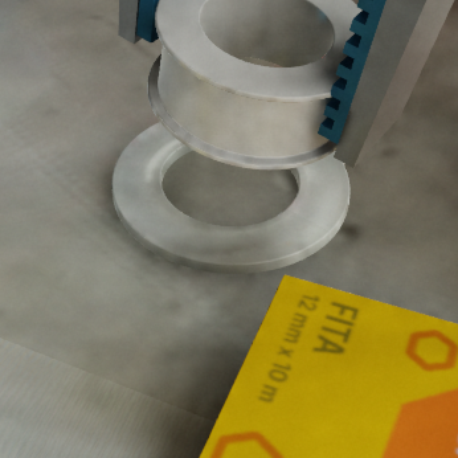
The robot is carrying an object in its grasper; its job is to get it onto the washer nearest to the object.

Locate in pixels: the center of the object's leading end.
(250, 96)

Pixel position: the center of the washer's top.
(230, 177)

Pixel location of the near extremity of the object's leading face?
(249, 169)

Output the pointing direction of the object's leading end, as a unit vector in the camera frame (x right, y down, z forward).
[-0.11, 0.70, 0.71]

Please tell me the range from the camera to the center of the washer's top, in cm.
18.6 cm

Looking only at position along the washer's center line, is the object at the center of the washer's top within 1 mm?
no

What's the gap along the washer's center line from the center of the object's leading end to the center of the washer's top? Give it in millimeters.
33 mm

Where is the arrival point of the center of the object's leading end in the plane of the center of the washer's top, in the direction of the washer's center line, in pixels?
(247, 231)

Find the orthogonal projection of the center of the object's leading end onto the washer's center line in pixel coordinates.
(230, 45)

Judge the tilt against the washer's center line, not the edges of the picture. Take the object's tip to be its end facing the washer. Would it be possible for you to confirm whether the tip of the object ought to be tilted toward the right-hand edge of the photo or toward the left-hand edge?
It ought to be tilted toward the right-hand edge.

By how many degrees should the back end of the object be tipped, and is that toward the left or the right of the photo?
9°, toward the left.

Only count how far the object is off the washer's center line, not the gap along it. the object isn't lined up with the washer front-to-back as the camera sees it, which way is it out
forward, toward the camera

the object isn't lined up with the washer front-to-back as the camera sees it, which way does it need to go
back, away from the camera

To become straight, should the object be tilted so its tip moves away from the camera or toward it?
It should be tilted so its tip moves toward the camera.
